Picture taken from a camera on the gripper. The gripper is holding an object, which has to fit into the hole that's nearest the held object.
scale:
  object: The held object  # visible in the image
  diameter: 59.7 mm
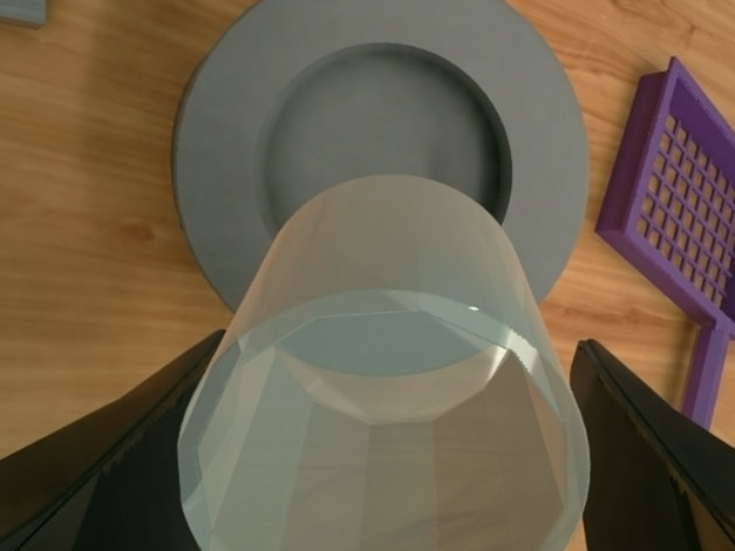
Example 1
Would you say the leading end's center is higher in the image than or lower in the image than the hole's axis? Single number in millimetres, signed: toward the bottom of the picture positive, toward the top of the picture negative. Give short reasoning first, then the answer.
Leading end at [392, 303], hole at [383, 175]
Gap along the axis ≈ 20.6 mm
Pushed straight in, it lands at [392, 286]
Its miss has a component of 111.6 px toward the bottom of the picture
Scale that way ≈ 3.98 px/mm
Offset = 111.6 / 3.98 = 28.0 mm
Answer: 28.0

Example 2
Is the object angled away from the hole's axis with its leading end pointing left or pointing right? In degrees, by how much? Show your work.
Leading end at [392, 303]
50 mm back along its center line: [387, 422]
If it were straight, that would be at [393, 365]
The difference has a component of 6.6 px left
At about 6.15 px/mm, that's 6.6 / 6.15 = 1.1 mm
Its rear end leans asin(1.1 / 50) = 1° that way, so its leading end points right
Answer: 1 degree right

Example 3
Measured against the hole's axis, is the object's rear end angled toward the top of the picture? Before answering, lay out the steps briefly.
Leading end at [392, 303]
50 mm back along its center line: [387, 422]
If it were straight, that would be at [393, 365]
The difference has a component of 59.0 px toward the bottom of the picture
At about 5.96 px/mm, that's 59.0 / 5.96 = 9.9 mm
Its rear end leans asin(9.9 / 50) = 11° that way, so its leading end points toward the top of the picture
Answer: No
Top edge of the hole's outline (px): [382, 42]
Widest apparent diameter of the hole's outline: 261 px
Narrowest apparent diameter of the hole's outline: 258 px
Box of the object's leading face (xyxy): [260, 173, 525, 419]
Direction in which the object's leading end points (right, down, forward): [-0.02, -0.31, 0.95]
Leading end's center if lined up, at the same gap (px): [382, 178]
